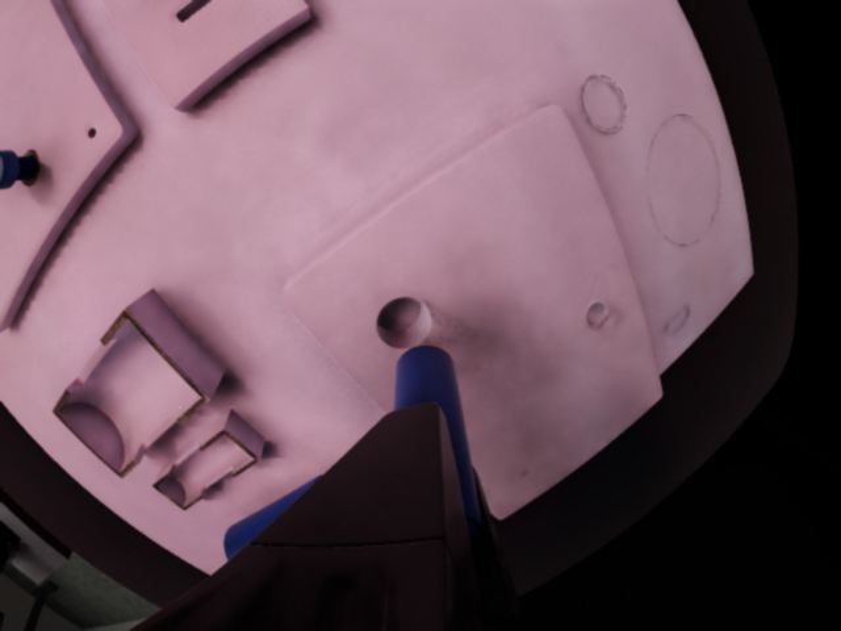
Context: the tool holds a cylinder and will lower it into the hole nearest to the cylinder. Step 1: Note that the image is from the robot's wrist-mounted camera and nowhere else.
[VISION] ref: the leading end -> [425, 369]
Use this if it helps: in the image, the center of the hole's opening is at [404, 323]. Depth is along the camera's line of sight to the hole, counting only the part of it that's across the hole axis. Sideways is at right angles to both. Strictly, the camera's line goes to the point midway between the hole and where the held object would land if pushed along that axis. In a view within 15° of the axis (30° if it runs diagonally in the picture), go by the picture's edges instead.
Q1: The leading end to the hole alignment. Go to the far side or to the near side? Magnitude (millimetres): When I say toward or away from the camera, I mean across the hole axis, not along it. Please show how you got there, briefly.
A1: Leading end at [425, 369], hole at [404, 323]
Gap along the axis ≈ 20.9 mm
Pushed straight in, it lands at [410, 337]
Its miss has a component of 15.3 px to the far side
Scale that way ≈ 2.92 px/mm
Offset = 15.3 / 2.92 = 5.2 mm
Answer: near side, 5.2 mm
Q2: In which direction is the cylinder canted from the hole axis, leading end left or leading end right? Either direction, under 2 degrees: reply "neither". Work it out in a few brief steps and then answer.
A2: Leading end at [425, 369]
10 mm back along its center line: [426, 393]
If it were straight, that would be at [435, 389]
The difference has a component of 9.1 px left
At about 4.17 px/mm, that's 9.1 / 4.17 = 2.2 mm
Its back end leans asin(2.2 / 10) = 13° that way, so its leading end points right
Answer: right
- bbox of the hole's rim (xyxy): [377, 297, 430, 348]
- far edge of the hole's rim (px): [414, 345]
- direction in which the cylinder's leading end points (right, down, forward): [-0.02, -0.45, 0.90]
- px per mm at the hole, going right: 3.3
